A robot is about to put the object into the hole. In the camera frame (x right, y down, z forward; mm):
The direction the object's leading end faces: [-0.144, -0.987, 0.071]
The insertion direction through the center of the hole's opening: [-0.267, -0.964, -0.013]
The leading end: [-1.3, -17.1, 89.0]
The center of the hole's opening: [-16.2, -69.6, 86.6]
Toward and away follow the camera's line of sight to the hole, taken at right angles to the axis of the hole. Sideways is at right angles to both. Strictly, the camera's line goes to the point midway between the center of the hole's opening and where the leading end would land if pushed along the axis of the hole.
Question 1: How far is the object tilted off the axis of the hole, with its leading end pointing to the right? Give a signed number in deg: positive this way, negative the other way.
7

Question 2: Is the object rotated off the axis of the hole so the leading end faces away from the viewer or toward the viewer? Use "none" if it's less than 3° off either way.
Away

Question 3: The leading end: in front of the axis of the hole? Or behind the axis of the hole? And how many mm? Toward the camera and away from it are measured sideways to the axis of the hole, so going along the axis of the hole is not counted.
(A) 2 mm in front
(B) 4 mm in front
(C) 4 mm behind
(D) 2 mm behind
D
